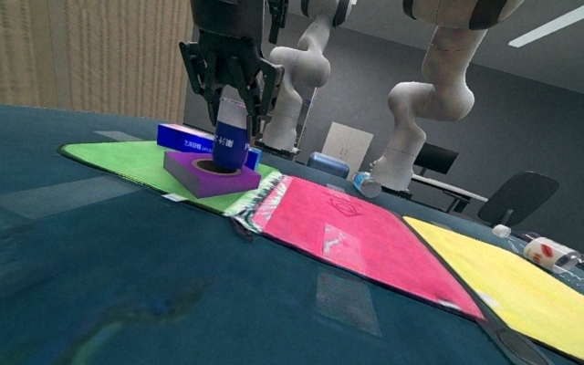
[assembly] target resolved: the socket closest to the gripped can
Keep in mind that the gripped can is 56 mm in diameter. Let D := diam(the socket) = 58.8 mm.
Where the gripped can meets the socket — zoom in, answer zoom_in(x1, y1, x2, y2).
zoom_in(160, 90, 270, 200)
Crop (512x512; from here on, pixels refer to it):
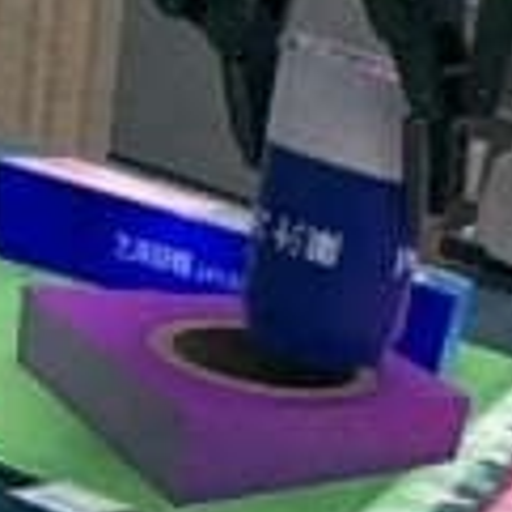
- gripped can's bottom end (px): (317, 344)
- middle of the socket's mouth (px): (269, 356)
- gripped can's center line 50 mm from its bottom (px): (344, 208)
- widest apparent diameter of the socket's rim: 188 px
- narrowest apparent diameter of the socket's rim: 54 px
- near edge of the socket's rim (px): (261, 385)
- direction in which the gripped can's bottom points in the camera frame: [-0.29, 0.91, 0.29]
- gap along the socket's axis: 2 mm
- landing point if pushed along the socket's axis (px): (316, 349)

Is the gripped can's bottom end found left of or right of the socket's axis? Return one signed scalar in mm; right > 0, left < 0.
15

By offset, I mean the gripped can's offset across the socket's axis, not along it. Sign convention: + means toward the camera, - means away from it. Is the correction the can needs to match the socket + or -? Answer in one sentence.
The correction is +.

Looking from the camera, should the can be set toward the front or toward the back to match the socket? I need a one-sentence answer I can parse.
It should be set toward the front.
